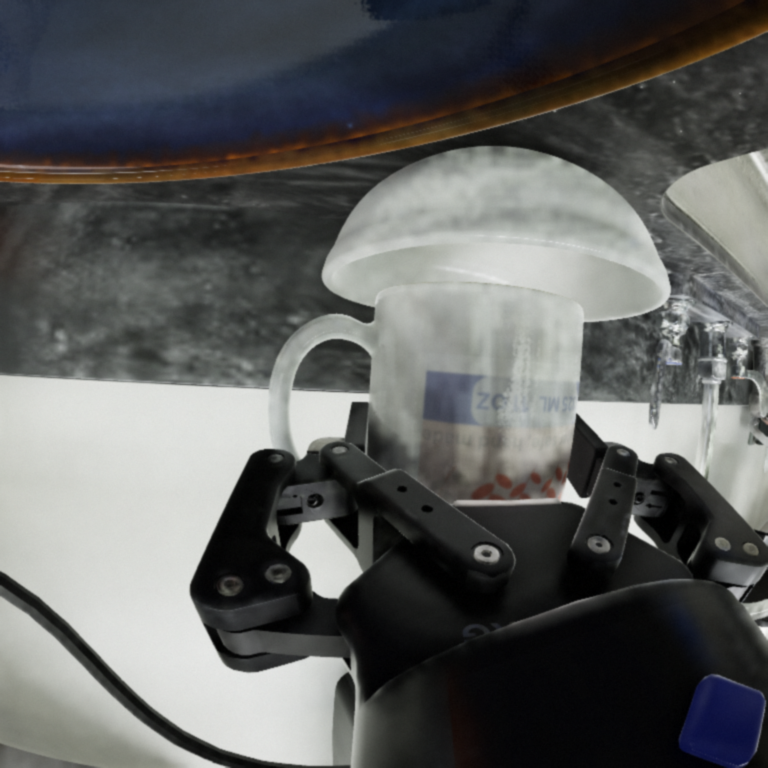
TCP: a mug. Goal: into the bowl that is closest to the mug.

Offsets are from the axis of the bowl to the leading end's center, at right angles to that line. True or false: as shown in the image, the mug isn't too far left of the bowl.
False
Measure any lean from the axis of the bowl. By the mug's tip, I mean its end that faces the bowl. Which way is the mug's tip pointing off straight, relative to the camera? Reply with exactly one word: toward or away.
toward
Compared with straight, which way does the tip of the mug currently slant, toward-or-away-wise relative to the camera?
Toward the camera
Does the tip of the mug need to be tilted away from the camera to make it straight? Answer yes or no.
yes
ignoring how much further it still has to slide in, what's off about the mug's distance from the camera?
it's too close
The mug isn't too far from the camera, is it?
No, it isn't.
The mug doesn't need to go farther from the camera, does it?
Yes, it does.
